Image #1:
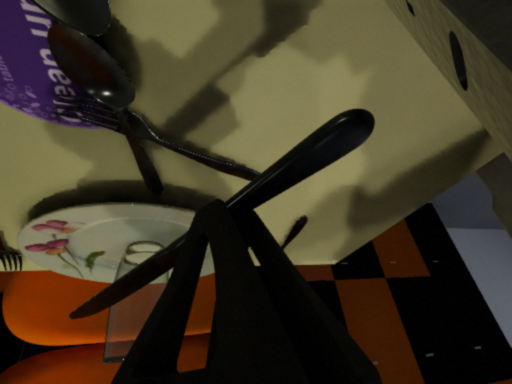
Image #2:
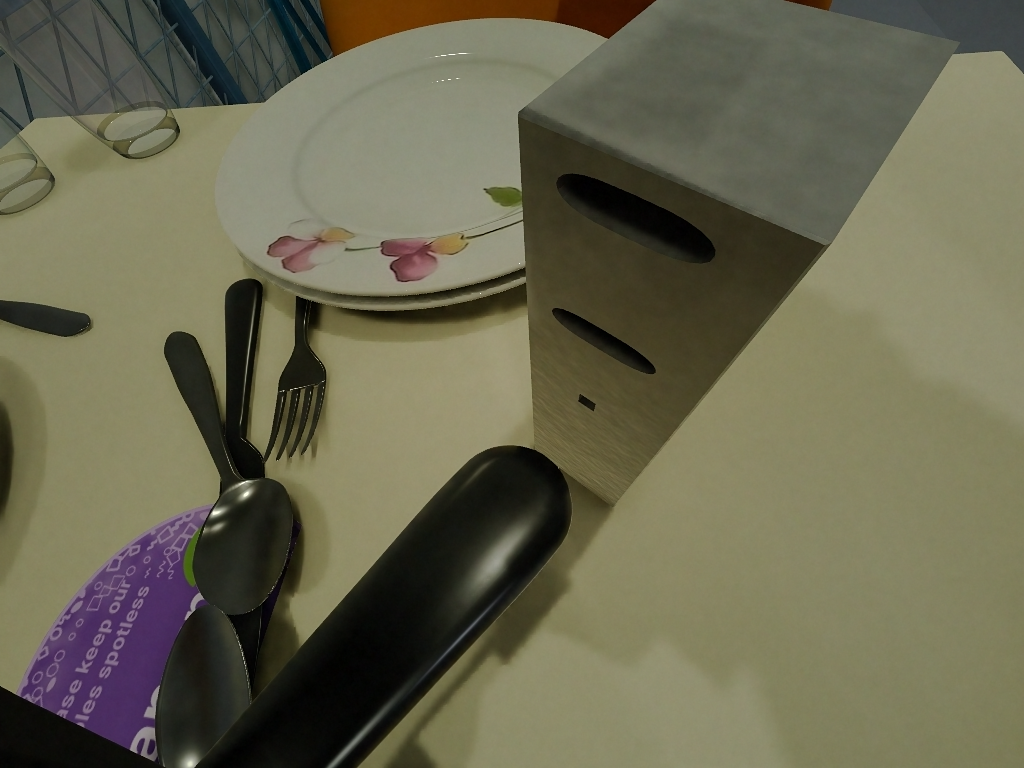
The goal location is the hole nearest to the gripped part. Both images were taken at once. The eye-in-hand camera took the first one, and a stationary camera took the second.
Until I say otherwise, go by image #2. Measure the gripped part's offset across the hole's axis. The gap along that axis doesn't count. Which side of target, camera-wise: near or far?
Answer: Far.

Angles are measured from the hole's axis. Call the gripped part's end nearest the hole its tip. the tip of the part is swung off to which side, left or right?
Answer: right

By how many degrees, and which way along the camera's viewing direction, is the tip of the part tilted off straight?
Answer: 6° away from the camera

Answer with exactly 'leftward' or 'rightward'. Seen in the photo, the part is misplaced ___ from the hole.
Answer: rightward

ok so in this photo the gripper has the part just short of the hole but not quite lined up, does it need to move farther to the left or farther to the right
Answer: farther to the left
